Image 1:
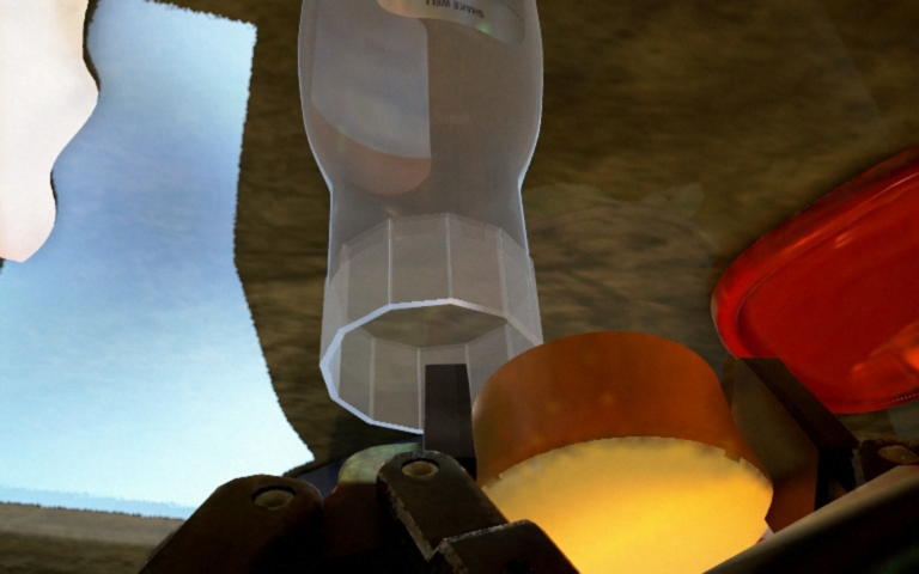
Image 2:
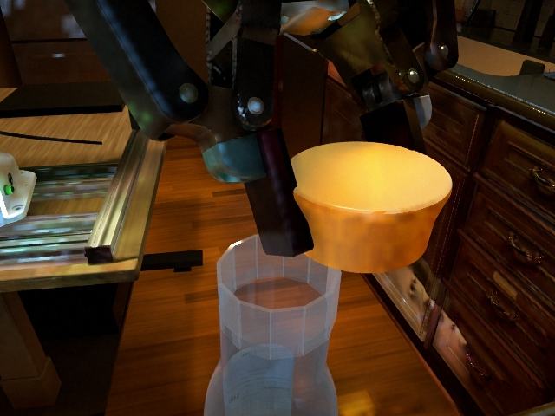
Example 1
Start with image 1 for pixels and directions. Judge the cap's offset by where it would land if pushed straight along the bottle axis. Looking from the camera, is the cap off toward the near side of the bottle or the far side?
Far side

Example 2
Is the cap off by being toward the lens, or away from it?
Away from the lens, 8.7 mm.

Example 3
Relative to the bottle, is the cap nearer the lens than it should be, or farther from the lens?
Farther

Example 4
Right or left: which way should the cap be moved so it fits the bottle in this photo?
left

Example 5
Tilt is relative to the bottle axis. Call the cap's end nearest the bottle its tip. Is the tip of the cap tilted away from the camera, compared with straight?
Yes

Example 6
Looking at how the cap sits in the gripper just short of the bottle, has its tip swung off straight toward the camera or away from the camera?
Its tip has swung 3° away from the camera.
